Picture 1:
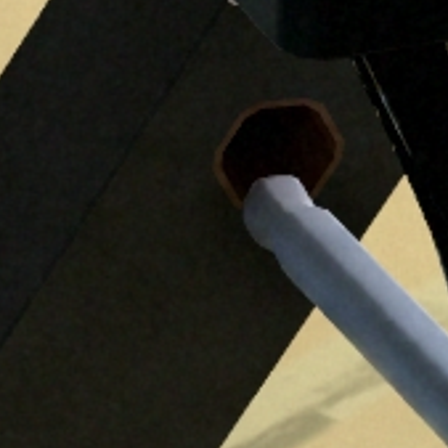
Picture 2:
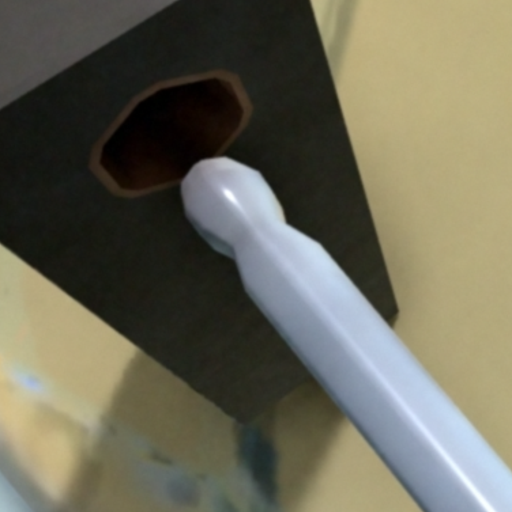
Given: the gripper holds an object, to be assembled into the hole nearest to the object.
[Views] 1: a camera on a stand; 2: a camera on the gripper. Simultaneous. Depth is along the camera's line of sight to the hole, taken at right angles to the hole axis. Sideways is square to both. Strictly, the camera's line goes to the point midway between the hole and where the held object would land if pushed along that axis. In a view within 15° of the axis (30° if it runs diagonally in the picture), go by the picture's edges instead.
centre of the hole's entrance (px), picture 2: (175,135)
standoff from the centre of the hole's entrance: 2 mm
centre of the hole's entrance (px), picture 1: (278,155)
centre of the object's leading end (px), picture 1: (266,199)
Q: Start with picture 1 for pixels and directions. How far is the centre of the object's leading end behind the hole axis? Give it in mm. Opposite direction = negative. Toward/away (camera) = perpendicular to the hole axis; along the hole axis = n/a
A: +2
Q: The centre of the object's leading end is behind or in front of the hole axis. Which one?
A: behind
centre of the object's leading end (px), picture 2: (210,180)
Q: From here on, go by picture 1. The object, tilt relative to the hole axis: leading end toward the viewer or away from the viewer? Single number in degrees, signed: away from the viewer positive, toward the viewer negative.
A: +6.5
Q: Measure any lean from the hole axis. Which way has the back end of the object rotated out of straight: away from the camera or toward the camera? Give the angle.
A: Toward the camera, 6.5°
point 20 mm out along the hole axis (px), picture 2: (343,339)
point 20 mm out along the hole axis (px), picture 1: (338,267)
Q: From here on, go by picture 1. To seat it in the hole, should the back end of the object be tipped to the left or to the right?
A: left
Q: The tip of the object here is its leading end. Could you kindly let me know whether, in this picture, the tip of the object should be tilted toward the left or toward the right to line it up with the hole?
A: The tip should be tilted toward the right.
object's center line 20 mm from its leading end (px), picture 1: (343,279)
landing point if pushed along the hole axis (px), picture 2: (191,157)
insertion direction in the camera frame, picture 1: [-0.30, -0.55, 0.77]
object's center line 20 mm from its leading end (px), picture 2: (360,362)
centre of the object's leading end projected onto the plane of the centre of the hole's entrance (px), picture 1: (259,186)
